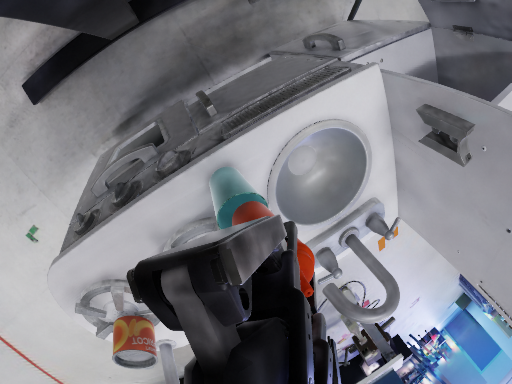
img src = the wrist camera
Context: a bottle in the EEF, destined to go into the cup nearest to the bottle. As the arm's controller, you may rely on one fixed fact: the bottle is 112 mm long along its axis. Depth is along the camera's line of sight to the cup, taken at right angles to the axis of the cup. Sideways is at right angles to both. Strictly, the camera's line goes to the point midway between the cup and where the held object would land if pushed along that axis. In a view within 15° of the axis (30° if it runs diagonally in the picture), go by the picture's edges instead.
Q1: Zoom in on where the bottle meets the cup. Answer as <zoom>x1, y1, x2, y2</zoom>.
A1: <zoom>140, 144, 380, 384</zoom>
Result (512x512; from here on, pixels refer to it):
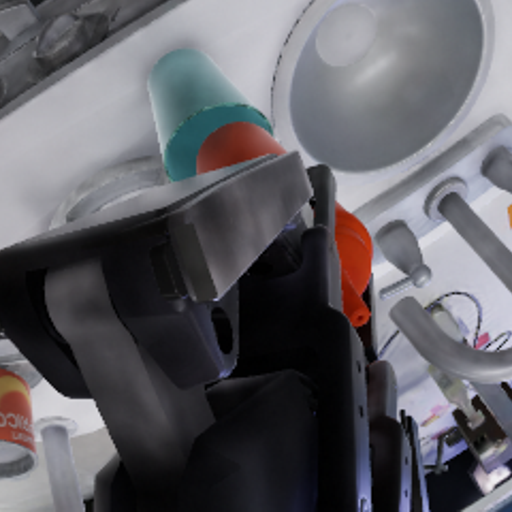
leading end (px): (236, 161)
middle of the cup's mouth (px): (220, 153)
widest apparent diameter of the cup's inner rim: 109 px
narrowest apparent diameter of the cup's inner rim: 84 px
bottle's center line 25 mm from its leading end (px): (254, 184)
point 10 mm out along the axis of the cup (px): (227, 167)
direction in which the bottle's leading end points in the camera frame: [-0.28, -0.25, 0.93]
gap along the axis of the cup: 7.0 mm
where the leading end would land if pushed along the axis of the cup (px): (231, 151)
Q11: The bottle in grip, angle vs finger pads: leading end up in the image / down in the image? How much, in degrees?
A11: 3° up
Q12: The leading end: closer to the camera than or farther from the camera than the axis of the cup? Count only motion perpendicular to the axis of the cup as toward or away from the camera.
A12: farther
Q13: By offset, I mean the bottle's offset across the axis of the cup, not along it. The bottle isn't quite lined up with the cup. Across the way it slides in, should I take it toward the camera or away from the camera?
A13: toward
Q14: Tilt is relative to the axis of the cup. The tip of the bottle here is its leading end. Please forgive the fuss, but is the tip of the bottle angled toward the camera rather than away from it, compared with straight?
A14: No
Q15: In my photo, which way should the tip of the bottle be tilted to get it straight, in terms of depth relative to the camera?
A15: Toward the camera
